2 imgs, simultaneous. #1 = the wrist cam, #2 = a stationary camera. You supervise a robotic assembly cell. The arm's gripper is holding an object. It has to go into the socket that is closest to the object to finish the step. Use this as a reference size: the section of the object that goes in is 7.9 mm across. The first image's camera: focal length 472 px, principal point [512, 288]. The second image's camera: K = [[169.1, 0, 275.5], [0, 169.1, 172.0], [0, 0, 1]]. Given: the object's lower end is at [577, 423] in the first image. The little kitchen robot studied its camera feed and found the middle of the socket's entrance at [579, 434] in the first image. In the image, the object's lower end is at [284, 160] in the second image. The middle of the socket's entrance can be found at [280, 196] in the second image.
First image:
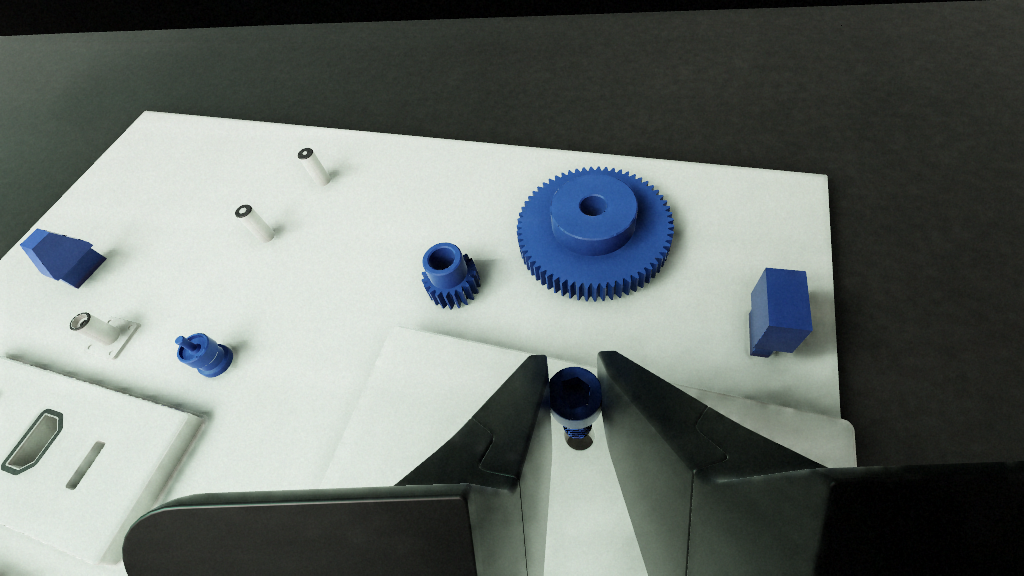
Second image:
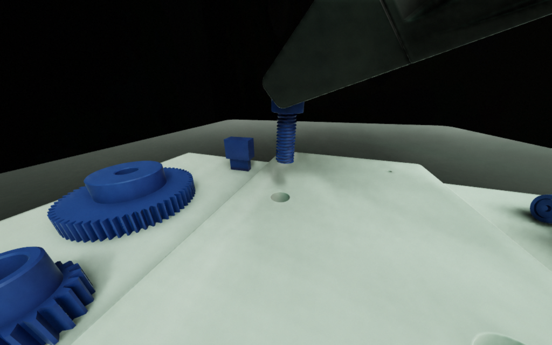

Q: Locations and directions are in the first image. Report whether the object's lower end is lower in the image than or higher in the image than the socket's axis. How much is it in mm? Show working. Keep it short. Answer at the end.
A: Leading end at [577, 423], socket at [579, 434]
Gap along the axis ≈ 18.7 mm
Pushed straight in, it lands at [578, 440]
Its miss has a component of 5.8 px toward the bottom of the picture
Scale that way ≈ 3.35 px/mm
Offset = 5.8 / 3.35 = 1.7 mm
So: lower, 1.7 mm
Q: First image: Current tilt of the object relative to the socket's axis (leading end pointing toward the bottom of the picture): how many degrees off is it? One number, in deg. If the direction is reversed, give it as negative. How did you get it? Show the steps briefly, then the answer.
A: Leading end at [577, 423]
20 mm back along its center line: [575, 402]
If it were straight, that would be at [575, 400]
The difference has a component of 2.4 px toward the bottom of the picture
At about 4.18 px/mm, that's 2.4 / 4.18 = 0.6 mm
Its top leans asin(0.6 / 20) = 2° that way, so its leading end points toward the top of the picture
So: -2
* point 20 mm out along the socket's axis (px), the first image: [578, 415]
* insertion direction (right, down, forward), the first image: [0.14, 0.52, 0.84]
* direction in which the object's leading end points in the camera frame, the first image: [0.14, 0.49, 0.86]
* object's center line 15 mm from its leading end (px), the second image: [286, 125]
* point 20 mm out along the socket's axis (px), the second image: [280, 157]
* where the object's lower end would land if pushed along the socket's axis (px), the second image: [283, 197]
